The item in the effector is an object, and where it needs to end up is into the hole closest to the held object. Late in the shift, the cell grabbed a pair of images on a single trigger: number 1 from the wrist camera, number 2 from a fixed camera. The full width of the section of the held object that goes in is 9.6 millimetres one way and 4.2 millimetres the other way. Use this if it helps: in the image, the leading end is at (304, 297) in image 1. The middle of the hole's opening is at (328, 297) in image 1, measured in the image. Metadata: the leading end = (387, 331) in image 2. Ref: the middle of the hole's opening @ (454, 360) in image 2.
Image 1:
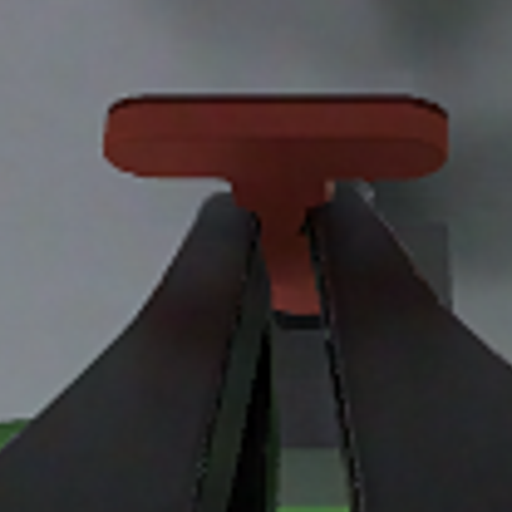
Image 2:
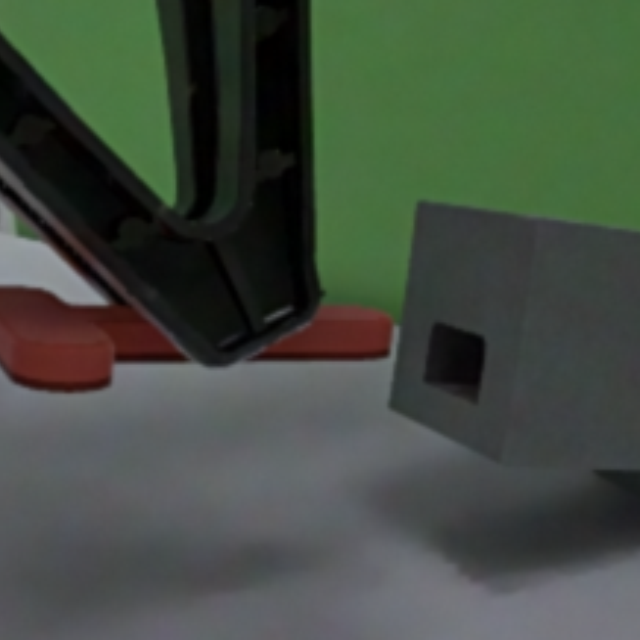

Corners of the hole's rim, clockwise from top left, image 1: (273, 267), (382, 265), (384, 328), (273, 330)
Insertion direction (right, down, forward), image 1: [0.08, 0.51, 0.86]
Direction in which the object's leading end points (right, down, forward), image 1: [0.09, 0.58, 0.81]
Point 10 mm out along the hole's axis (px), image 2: (378, 355)
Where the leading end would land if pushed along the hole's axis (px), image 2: (467, 337)
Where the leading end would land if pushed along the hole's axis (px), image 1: (309, 323)
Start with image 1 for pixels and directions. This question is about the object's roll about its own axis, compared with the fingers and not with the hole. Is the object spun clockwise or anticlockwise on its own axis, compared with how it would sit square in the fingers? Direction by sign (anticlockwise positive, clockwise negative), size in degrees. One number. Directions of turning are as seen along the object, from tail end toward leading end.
-7
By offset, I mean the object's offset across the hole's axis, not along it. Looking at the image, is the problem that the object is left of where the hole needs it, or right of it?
It's left of it.
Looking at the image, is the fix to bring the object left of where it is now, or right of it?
The fix is to bring it right.
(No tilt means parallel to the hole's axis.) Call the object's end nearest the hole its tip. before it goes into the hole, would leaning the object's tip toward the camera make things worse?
yes
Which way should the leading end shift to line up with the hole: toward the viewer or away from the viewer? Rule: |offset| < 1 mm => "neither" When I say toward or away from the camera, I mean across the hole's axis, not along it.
Away
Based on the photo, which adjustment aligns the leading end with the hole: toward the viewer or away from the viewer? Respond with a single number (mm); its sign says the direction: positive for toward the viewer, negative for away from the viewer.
-3
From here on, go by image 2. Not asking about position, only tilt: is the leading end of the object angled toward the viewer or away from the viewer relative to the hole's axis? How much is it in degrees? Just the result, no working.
0°
